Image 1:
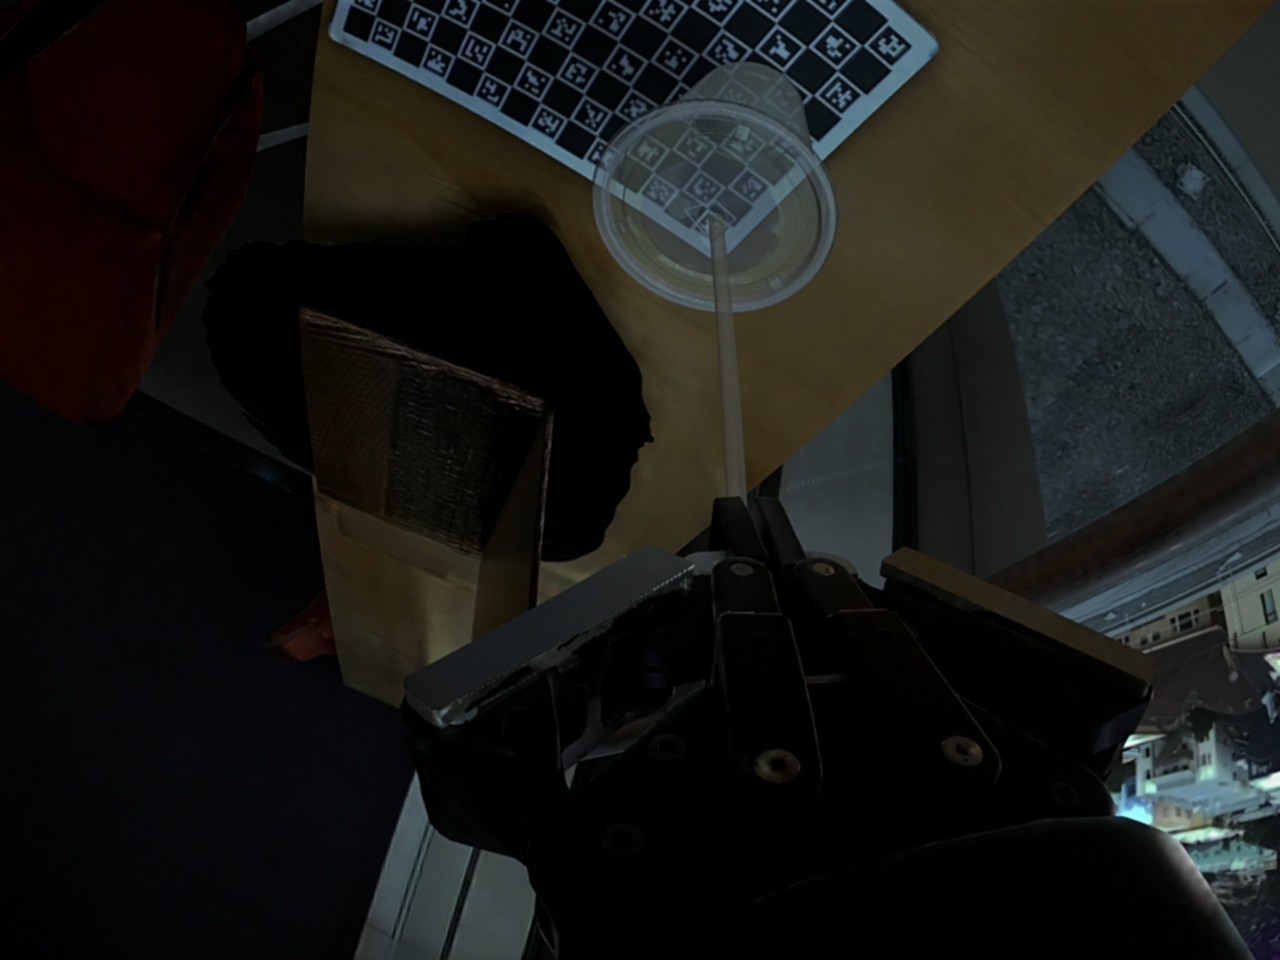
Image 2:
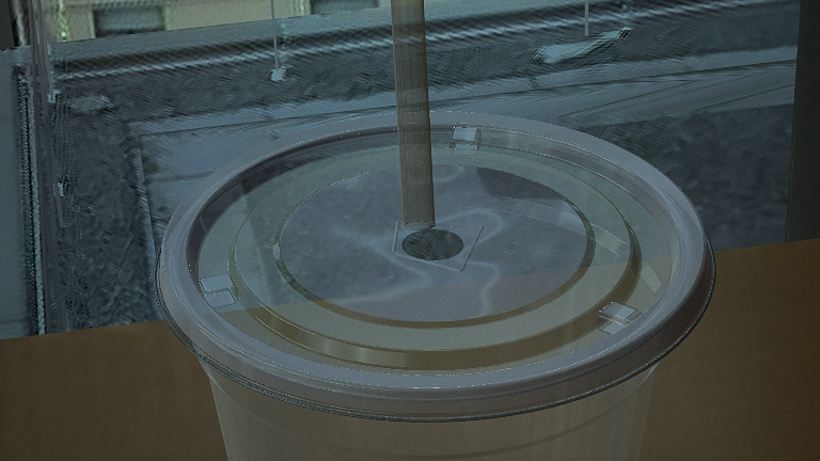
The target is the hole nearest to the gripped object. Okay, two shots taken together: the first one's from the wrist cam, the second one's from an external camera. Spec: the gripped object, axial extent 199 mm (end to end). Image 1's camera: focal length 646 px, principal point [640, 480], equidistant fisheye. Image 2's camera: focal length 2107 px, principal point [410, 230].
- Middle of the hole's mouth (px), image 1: [708, 219]
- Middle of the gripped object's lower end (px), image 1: [715, 218]
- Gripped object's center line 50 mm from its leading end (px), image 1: [723, 308]
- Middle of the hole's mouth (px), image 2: [441, 242]
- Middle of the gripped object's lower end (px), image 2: [419, 225]
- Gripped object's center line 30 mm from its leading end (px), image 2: [410, 63]
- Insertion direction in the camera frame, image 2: [0.04, 0.86, 0.50]
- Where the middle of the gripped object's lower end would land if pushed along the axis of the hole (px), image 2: [419, 239]
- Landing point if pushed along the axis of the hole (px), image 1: [716, 215]

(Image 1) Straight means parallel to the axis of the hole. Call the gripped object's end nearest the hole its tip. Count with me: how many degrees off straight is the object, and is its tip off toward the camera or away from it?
5 degrees, toward the camera.

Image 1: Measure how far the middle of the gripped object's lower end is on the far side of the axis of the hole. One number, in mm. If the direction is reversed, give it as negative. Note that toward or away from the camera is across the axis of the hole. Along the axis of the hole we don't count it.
-3.0

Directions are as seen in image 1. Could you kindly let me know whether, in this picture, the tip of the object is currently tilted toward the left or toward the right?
The tip is tilted toward the left.

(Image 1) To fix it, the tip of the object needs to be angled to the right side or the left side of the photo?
It needs to be angled to the right side.

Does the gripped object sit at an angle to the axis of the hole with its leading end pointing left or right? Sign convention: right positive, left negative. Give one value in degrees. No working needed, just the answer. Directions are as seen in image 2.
+1
